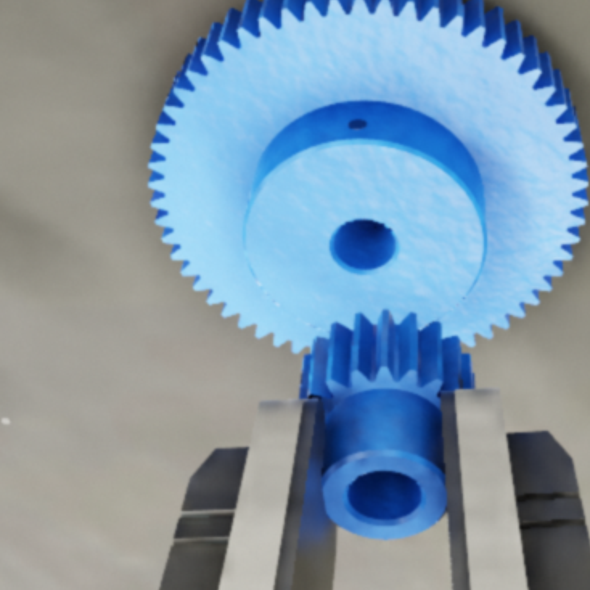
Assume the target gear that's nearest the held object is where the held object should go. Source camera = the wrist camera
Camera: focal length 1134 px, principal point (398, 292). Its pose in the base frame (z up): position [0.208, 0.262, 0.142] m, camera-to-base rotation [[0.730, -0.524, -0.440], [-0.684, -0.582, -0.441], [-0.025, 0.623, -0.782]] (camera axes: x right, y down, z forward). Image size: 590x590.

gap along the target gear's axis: 17 mm
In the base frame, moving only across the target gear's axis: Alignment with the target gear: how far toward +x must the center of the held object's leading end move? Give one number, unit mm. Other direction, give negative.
3
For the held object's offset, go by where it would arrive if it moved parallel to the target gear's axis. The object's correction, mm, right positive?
-4 mm
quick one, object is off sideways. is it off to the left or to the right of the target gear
to the right
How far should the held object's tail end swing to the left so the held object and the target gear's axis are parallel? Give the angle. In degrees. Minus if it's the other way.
1
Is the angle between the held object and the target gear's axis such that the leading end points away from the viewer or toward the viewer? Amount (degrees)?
0°
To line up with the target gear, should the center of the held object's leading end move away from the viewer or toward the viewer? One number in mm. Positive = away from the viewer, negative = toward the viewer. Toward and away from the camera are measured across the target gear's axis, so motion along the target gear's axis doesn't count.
-7
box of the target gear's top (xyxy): [242, 140, 486, 339]
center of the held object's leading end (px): (387, 375)
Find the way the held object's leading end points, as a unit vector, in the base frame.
[-0.01, 0.01, -1.00]
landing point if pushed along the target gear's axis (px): (391, 292)
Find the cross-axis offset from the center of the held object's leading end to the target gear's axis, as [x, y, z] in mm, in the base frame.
[2.6, 8.0, 0.0]
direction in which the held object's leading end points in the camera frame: [0.01, -0.63, 0.78]
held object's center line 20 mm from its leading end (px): (384, 497)
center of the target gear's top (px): (364, 247)
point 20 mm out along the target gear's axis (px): (356, 345)
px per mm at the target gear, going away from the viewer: 6.0
